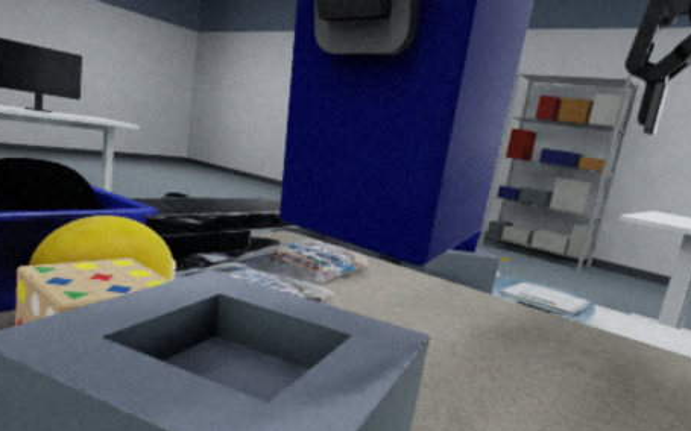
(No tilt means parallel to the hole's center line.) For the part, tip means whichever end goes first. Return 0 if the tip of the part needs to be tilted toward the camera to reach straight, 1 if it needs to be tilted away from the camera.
0

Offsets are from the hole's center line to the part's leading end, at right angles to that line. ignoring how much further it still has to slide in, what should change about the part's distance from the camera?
make it closer

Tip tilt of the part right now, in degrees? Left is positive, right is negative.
-2°

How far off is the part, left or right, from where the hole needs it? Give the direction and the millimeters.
36.3 mm right

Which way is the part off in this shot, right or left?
It's off to the right.
